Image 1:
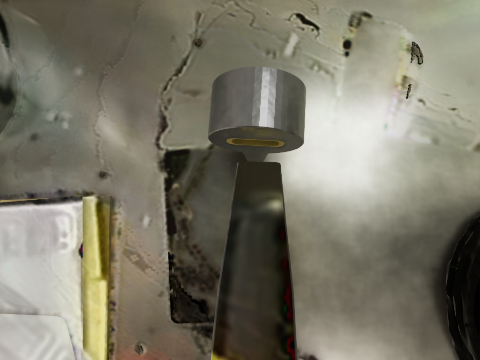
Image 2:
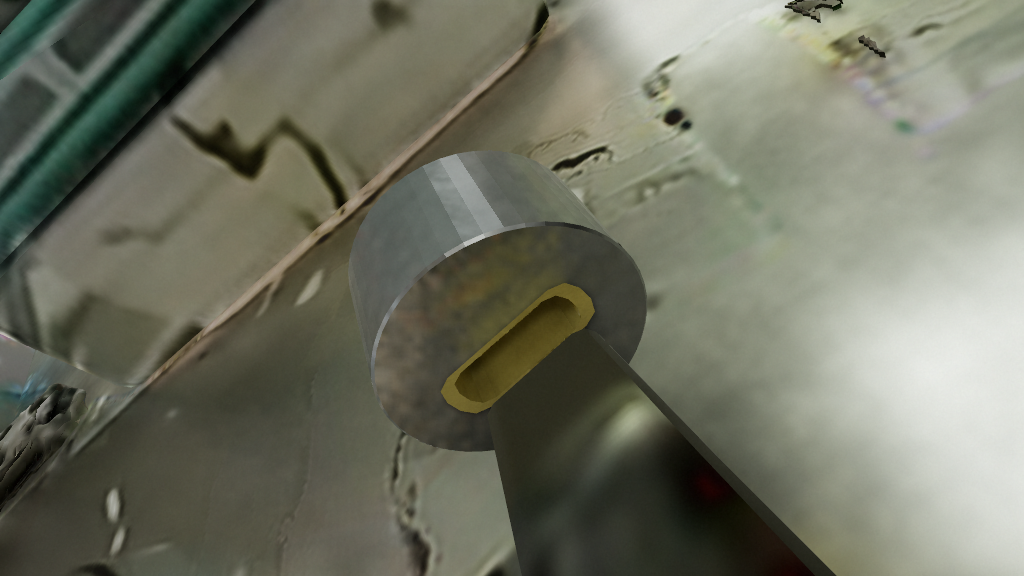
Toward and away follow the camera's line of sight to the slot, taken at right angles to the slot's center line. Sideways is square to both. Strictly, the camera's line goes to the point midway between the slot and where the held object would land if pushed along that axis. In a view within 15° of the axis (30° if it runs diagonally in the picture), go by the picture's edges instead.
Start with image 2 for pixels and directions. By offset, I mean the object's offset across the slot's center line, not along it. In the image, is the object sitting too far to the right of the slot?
Yes
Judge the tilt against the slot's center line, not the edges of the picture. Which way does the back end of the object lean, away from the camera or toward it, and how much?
Toward the camera, 8.9 degrees.
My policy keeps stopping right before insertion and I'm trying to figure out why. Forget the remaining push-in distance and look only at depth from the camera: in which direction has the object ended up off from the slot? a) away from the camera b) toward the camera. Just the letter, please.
b
